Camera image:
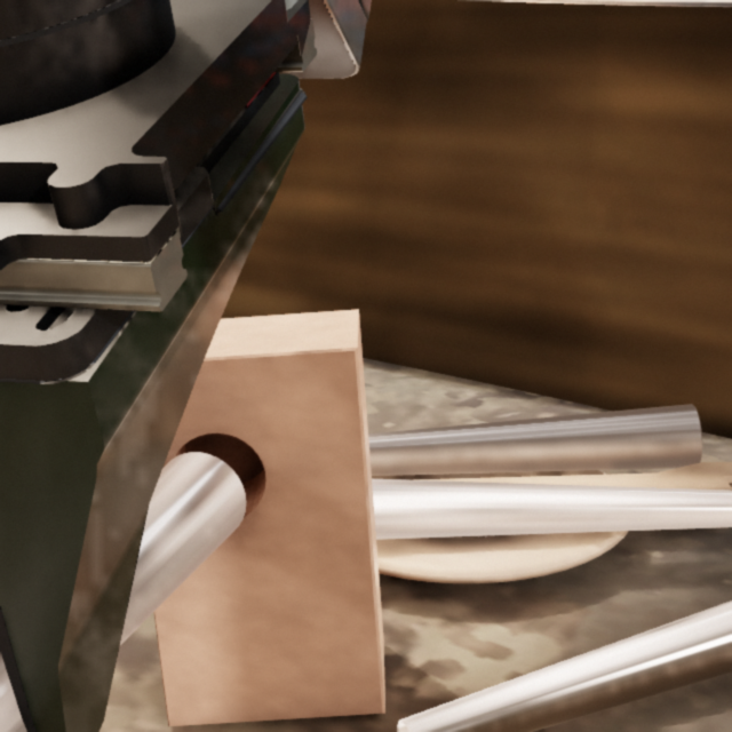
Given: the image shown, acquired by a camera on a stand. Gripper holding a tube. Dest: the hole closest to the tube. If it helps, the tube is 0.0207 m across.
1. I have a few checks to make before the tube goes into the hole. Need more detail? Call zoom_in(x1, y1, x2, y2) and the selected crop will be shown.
zoom_in(120, 430, 310, 620)
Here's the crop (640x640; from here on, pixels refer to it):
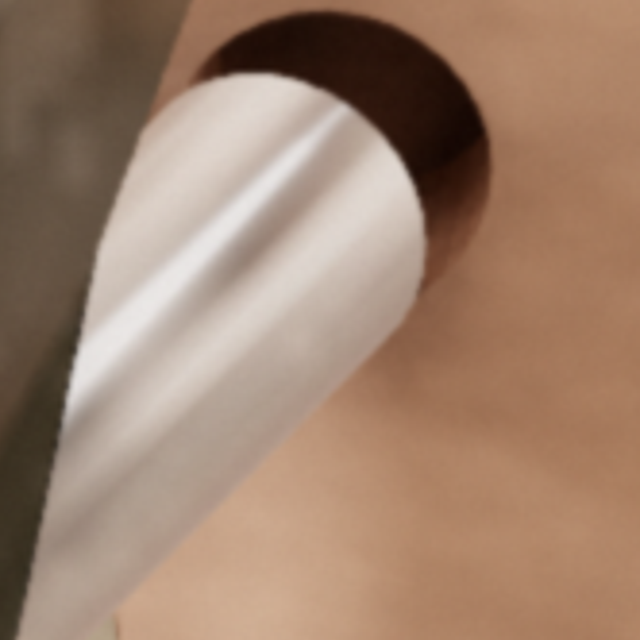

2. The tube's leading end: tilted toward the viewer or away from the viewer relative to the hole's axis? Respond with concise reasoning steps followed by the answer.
Leading end at x=277, y=221
20 mm back along its center line: x=149, y=349
If it were straight, that would be at x=235, y=343
The difference has a component of 36.7 px away from the viewer
At about 15.2 px/mm, that's 36.7 / 15.2 = 2.4 mm
Its rear end leans asin(2.4 / 20) = 7° that way, so its leading end points toward the viewer
Final answer: Toward

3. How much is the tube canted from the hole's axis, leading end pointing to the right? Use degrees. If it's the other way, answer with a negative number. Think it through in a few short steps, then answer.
Leading end at x=277, y=221
20 mm back along its center line: x=149, y=349
If it were straight, that would be at x=235, y=343
The difference has a component of 80.4 px to the left
At about 16.59 px/mm, that's 80.4 / 16.59 = 4.8 mm
Its rear end leans asin(4.8 / 20) = 14° that way, so its leading end points to the right
Final answer: 14

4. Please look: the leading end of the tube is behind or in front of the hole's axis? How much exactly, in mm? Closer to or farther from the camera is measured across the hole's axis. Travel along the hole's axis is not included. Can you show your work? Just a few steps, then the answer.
Leading end at x=277, y=221, hole at x=328, y=165
Gap along the axis ≈ 5.2 mm
Pushed straight in, it lands at x=287, y=191
Its miss has a component of 37.7 px away from the viewer
Scale that way ≈ 14.12 px/mm
Offset = 37.7 / 14.12 = 2.7 mm
Final answer: Behind, 2.7 mm
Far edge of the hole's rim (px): x=281, y=308
